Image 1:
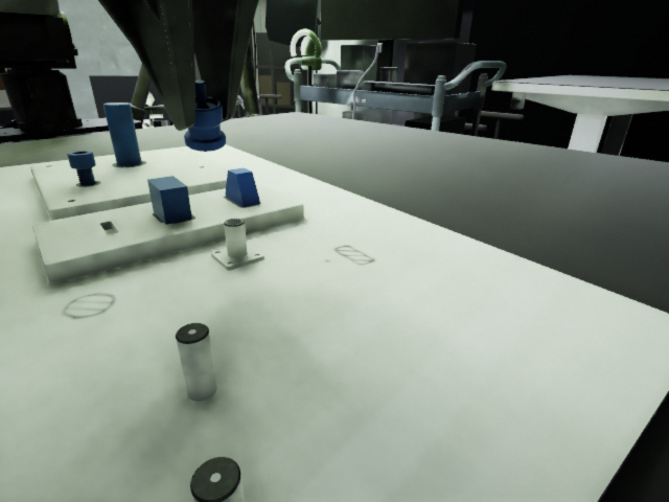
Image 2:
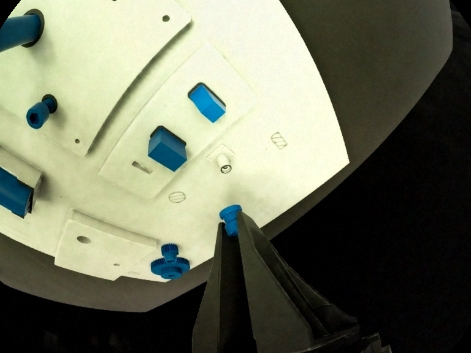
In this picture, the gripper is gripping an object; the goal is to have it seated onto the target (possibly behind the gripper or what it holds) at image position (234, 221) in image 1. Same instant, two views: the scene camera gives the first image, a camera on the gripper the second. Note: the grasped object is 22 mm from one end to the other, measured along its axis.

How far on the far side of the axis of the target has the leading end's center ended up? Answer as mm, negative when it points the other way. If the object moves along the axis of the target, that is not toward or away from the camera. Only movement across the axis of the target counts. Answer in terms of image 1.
-1.2

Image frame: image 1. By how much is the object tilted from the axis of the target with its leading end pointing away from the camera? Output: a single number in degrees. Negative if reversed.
15

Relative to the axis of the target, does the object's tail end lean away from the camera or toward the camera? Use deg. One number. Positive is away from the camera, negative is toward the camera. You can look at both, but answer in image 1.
-15
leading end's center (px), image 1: [205, 143]
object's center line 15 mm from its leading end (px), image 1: [201, 102]
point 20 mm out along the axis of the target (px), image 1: [229, 174]
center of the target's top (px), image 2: [226, 169]
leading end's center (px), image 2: [229, 210]
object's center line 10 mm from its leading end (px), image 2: [235, 224]
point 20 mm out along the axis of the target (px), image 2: [234, 189]
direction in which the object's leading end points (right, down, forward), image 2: [-0.37, -0.81, 0.45]
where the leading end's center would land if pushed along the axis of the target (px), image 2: [217, 174]
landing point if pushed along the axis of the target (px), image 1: [215, 224]

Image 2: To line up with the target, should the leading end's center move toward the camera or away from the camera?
toward

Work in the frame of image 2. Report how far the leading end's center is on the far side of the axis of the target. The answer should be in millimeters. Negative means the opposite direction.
1.8
